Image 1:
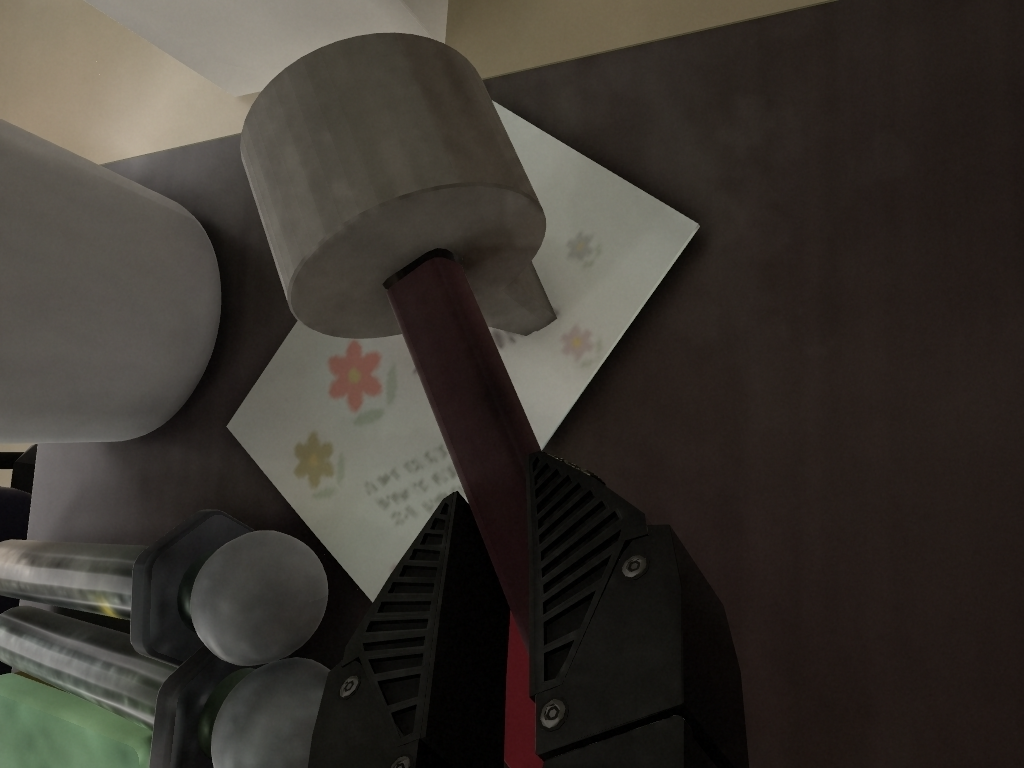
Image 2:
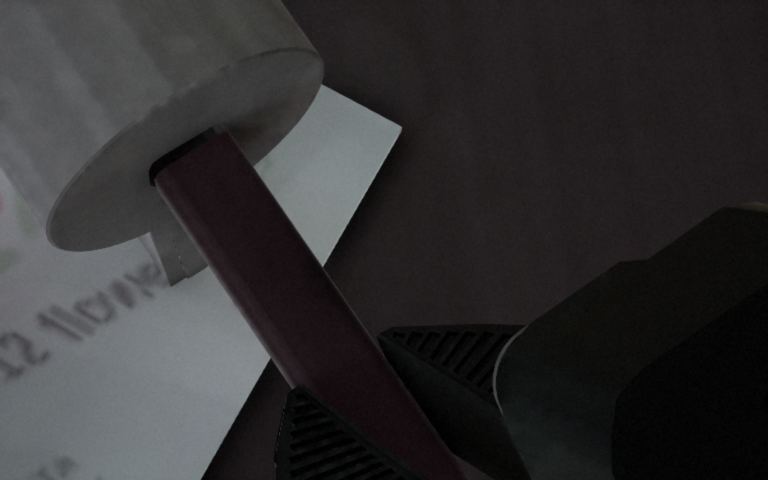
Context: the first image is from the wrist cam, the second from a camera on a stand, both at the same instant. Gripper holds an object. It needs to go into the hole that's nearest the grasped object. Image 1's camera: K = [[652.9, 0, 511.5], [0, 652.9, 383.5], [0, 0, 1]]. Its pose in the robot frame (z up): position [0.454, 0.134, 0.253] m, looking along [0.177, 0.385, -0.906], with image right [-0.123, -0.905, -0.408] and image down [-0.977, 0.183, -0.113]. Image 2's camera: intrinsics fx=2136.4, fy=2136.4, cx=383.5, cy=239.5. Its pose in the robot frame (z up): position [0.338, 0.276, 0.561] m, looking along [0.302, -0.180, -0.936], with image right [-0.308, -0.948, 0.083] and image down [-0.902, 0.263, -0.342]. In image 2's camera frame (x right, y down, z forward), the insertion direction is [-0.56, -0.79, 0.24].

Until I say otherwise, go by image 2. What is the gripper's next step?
Twist the object 4.6° clockwise, as seen from its rear end. Shift the object 0.6 mm away from the camera. Then guide it straight in.
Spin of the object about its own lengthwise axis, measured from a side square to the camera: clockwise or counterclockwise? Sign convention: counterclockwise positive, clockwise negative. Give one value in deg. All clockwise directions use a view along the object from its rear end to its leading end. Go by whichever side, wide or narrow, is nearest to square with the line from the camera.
-6.5
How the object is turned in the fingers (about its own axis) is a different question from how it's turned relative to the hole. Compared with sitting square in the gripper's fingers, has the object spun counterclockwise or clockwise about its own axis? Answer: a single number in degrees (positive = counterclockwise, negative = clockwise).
8.1
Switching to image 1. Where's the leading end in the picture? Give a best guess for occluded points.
(424, 280)
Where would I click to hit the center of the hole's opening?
(423, 273)
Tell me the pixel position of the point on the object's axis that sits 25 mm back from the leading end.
(456, 356)
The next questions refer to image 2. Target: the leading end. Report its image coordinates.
(193, 161)
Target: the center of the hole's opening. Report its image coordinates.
(189, 154)
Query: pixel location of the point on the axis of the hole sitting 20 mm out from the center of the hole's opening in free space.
(235, 221)
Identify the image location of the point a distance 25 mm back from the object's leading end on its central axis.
(252, 247)
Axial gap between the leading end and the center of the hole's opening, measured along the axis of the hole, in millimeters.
2.3 mm
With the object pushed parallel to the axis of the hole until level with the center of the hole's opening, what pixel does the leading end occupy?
(188, 154)
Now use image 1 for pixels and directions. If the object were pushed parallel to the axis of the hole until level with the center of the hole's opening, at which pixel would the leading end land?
(422, 273)
